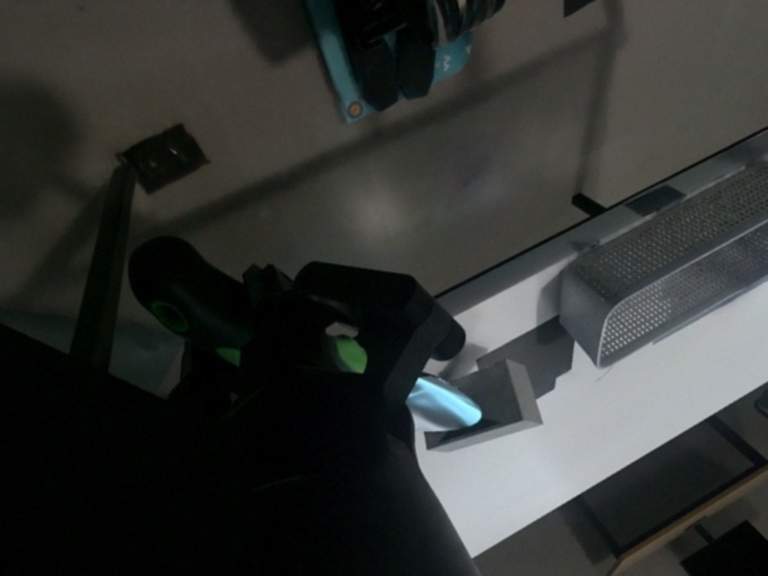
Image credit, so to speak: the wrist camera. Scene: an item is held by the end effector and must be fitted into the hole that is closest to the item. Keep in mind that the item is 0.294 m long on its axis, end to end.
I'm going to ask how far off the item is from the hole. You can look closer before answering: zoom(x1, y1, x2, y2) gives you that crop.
zoom(220, 210, 560, 550)
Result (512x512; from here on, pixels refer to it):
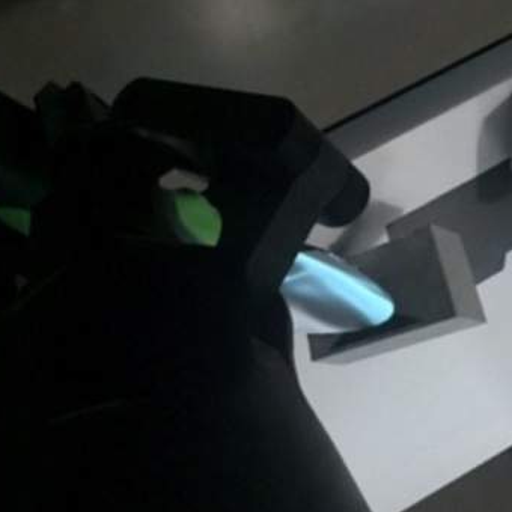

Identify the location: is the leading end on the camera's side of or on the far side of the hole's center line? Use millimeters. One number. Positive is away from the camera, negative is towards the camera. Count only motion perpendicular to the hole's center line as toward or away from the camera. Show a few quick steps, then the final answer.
Leading end at (367, 326), hole at (372, 327)
Gap along the axis ≈ 2.4 mm
Pushed straight in, it lands at (369, 326)
Its miss has a component of 2.7 px away from the camera
Scale that way ≈ 1.5 px/mm
Offset = 2.7 / 1.5 = 1.8 mm
So: 1.8

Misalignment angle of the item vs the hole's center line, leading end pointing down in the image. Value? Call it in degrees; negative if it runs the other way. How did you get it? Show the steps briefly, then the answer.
Leading end at (367, 326)
50 mm back along its center line: (327, 304)
If it were straight, that would be at (311, 317)
The difference has a component of 15.3 px up in the image
At about 2.03 px/mm, that's 15.3 / 2.03 = 7.5 mm
Its back end leans asin(7.5 / 50) = 9° that way, so its leading end points down in the image
So: 9

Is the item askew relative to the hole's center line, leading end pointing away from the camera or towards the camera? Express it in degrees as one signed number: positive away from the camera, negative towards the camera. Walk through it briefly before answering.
Leading end at (367, 326)
50 mm back along its center line: (327, 304)
If it were straight, that would be at (311, 317)
The difference has a component of 13.2 px towards the camera
At about 1.54 px/mm, that's 13.2 / 1.54 = 8.6 mm
Its back end leans asin(8.6 / 50) = 10° that way, so its leading end points away from the camera
So: 10

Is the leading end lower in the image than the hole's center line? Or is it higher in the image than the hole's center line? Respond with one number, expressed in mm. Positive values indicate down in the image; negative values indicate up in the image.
-0.4

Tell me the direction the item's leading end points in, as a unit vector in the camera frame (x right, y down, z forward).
[0.54, 0.46, 0.71]
